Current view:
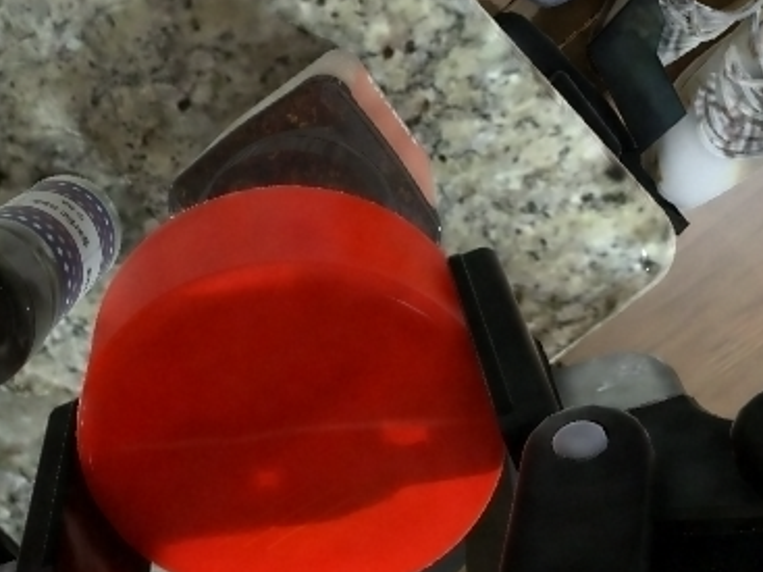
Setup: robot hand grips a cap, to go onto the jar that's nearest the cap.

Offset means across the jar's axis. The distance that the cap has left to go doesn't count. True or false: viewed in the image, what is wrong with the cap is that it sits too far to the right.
True
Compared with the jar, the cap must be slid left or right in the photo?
Left
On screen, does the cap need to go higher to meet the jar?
No
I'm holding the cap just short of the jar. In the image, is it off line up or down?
up
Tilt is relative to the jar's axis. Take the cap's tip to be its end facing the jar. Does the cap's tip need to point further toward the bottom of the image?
Yes
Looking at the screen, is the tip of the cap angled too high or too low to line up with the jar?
Too high
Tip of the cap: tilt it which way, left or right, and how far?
6.9° to the right
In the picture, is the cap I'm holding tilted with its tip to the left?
Yes
